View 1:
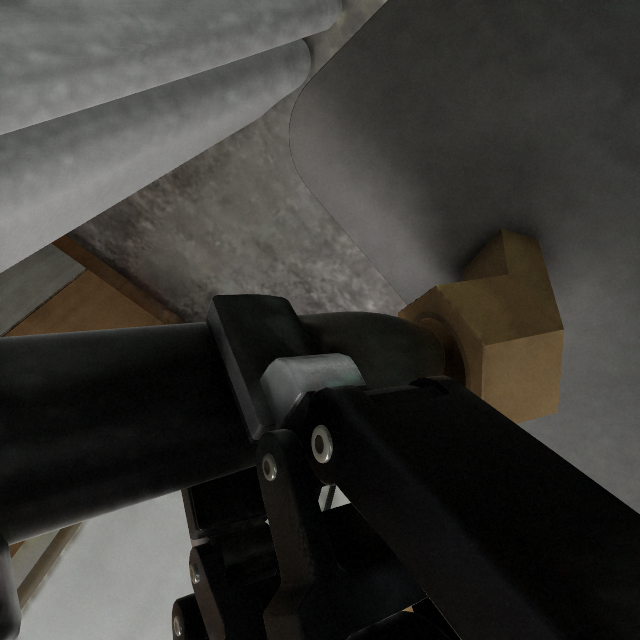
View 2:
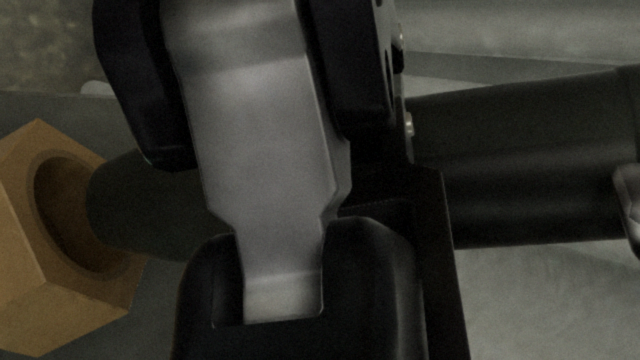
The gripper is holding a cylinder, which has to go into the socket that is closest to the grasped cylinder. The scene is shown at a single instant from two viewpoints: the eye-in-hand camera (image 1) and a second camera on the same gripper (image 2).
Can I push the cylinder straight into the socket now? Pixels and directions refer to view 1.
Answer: No. Tilt the cylinder's tail end 20 degrees away from the viewer, pivoting on its leading end. Move the cylinder 4.5 mm toward the bottom of the picture. Then slide it straight in.
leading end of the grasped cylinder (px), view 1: (419, 356)
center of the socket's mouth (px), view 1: (434, 365)
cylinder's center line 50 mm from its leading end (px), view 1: (316, 377)
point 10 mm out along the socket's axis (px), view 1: (411, 370)
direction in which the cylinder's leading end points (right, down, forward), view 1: [0.77, -0.07, 0.64]
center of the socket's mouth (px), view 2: (83, 213)
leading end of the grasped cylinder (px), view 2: (108, 205)
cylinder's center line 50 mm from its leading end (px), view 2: (270, 189)
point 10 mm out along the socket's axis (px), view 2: (111, 198)
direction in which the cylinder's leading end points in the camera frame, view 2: [-0.96, 0.10, 0.27]
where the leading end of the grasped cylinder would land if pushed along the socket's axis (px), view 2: (93, 214)
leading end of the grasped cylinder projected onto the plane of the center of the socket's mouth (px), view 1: (431, 354)
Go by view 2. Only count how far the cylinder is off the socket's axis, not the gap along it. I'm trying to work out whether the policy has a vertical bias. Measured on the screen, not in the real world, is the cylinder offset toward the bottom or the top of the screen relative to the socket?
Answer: Bottom
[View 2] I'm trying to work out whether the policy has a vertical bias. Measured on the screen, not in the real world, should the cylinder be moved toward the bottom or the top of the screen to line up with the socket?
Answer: Top
